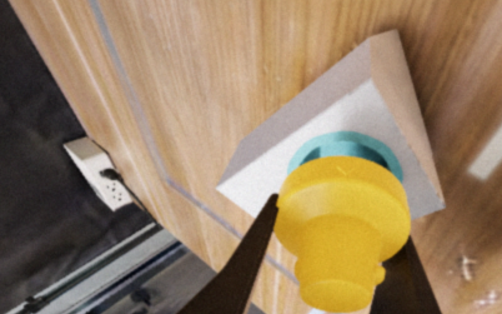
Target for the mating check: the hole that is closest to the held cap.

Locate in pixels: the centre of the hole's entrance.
(343,183)

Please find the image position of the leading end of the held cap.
(341,209)

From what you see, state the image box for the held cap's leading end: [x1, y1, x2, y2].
[278, 155, 407, 247]

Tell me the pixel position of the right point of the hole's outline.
(391,187)

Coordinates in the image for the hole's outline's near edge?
(346,141)

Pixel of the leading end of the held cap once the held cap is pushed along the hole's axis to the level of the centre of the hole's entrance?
(345,150)

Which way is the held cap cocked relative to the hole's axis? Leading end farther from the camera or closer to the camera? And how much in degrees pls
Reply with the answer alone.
0°

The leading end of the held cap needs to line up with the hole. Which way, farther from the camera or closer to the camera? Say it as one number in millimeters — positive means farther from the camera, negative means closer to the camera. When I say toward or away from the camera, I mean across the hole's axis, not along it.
17.0

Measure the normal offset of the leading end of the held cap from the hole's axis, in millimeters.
17.0 mm
